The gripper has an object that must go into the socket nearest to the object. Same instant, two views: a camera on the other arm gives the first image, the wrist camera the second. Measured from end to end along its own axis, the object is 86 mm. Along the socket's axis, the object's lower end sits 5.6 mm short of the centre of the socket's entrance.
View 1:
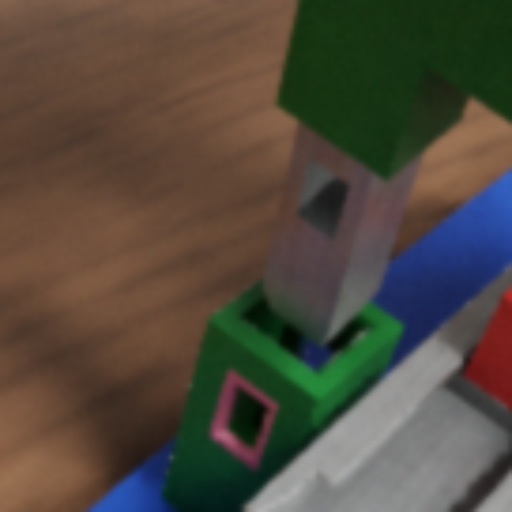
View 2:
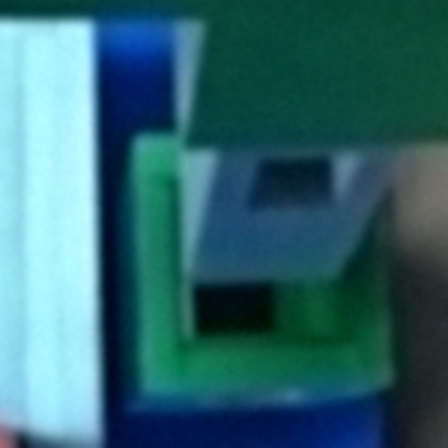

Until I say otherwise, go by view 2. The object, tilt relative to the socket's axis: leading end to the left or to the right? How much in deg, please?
right, 1°
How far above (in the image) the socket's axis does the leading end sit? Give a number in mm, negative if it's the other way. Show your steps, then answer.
Leading end at [251, 227], socket at [262, 261]
Gap along the axis ≈ 5.6 mm
Pushed straight in, it lands at [245, 235]
Its miss has a component of 25.7 px toward the top of the picture
Scale that way ≈ 9.95 px/mm
Offset = 25.7 / 9.95 = 2.6 mm
Answer: 2.6
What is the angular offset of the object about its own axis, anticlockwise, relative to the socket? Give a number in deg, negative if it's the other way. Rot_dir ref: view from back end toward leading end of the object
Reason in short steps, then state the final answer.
Across its leading end, its midline runs from [190, 228] to [312, 225]
Matched to the socket, that would run from [190, 229] to [312, 225]
So it's rolled about 0°
Answer: 0
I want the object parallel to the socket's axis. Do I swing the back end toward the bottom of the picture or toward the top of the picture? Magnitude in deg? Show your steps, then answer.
Leading end at [251, 227]
50 mm back along its center line: [323, 8]
If it were straight, that would be at [335, 122]
The difference has a component of 116.8 px toward the top of the picture
At about 14.15 px/mm, that's 116.8 / 14.15 = 8.3 mm
Its back end leans asin(8.3 / 50) = 10° that way, so its leading end points toward the bottom of the picture
Answer: down, 10°
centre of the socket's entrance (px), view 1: [308, 321]
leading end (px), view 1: [315, 310]
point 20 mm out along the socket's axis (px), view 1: [340, 235]
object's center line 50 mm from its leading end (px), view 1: [375, 92]
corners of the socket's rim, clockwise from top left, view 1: [242, 316], [300, 273], [373, 325], [318, 372]
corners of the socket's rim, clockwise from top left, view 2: [176, 182], [341, 177], [350, 339], [181, 345]
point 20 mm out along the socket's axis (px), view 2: [290, 233]
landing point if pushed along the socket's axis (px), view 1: [307, 333]
